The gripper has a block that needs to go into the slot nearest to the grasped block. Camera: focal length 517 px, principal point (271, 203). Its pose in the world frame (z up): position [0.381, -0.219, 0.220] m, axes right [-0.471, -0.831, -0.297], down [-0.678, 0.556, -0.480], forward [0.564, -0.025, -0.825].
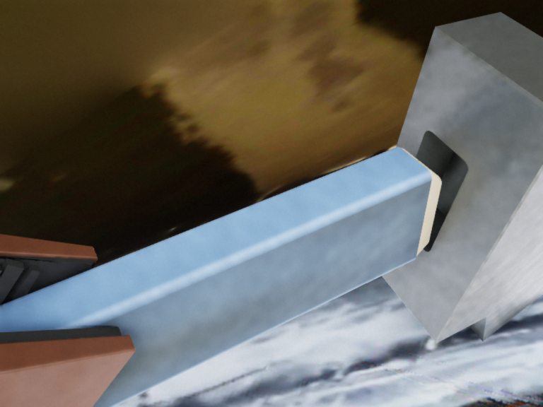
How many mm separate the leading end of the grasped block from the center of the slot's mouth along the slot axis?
2.5 mm
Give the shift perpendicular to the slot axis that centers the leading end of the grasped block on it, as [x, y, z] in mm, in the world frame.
[-0.5, -0.9, 1.9]
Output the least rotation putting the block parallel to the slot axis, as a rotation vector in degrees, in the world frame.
[5, 0, 0]
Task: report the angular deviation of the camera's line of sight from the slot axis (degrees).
52°
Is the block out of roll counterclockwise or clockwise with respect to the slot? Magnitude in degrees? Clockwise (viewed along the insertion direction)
counterclockwise, 7°
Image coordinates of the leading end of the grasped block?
(418, 200)
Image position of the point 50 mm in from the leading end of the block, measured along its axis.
(281, 261)
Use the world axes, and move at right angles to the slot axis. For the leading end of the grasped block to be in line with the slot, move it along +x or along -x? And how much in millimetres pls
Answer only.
-x, 0.5 mm
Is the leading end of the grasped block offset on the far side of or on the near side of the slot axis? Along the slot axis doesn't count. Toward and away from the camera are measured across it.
far side
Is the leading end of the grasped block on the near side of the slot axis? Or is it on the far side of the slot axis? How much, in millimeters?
far side, 2.0 mm
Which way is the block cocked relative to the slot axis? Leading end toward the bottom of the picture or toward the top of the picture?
up
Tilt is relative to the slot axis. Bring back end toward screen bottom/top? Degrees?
Toward screen top, 3°
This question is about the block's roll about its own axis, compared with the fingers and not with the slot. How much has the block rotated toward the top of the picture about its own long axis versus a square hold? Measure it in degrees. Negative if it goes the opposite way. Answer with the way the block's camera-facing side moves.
+9
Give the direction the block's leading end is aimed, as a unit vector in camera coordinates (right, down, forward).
[0.88, -0.36, 0.31]
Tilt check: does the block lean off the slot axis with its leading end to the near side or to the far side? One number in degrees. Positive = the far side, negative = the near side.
-4
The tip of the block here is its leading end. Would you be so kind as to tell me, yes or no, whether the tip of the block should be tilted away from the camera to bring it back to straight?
Yes
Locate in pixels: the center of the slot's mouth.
(427, 194)
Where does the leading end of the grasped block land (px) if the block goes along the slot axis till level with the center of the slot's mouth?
(424, 197)
